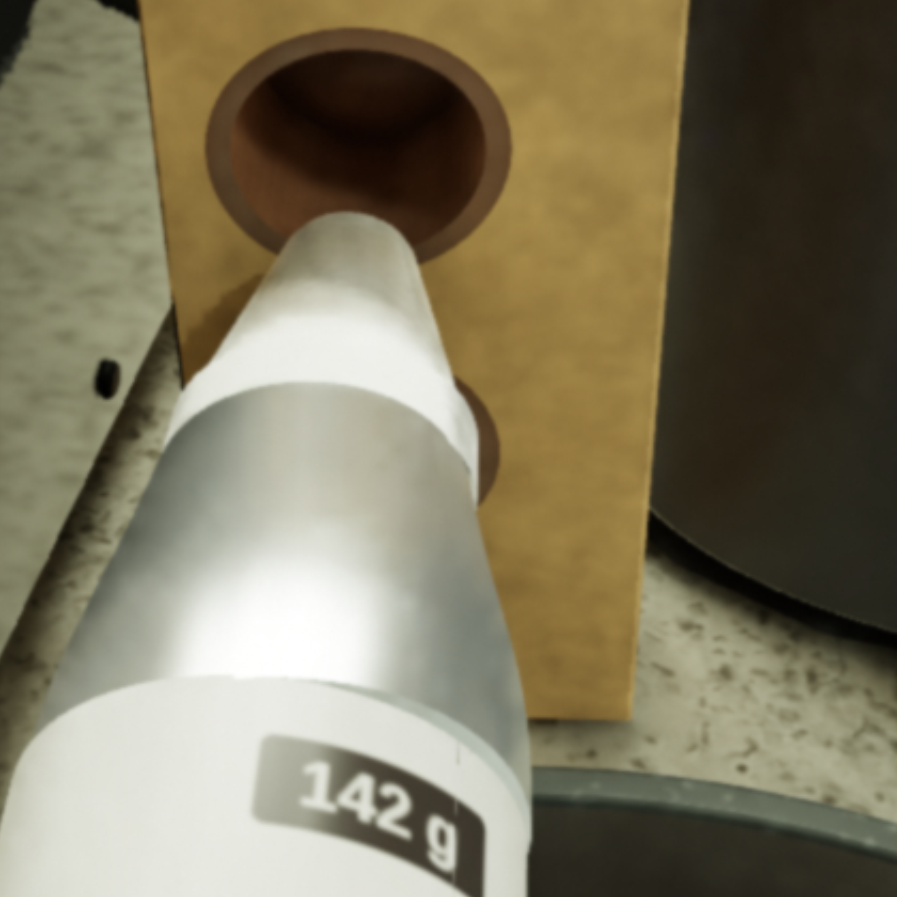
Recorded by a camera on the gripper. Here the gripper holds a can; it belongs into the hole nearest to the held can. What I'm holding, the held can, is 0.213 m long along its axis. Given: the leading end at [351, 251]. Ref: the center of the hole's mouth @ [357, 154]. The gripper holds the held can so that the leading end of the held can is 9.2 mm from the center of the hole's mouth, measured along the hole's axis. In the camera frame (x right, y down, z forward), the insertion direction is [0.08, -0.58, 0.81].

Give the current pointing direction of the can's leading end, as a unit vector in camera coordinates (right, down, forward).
[0.10, -0.66, 0.74]

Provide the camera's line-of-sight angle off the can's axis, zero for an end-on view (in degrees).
40°

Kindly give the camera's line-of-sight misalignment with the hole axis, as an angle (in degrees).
31°

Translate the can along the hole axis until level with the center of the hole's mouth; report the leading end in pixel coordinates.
[354, 216]

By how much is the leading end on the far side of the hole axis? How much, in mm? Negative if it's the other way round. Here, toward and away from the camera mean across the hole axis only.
10.4

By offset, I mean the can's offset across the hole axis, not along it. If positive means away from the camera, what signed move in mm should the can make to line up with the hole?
-10.4 mm

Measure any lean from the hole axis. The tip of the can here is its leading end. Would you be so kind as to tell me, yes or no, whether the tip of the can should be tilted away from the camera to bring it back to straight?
Yes

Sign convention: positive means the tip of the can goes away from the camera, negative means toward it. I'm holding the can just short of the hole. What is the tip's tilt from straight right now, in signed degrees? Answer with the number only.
-6

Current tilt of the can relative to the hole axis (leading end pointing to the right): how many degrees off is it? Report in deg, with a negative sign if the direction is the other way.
1
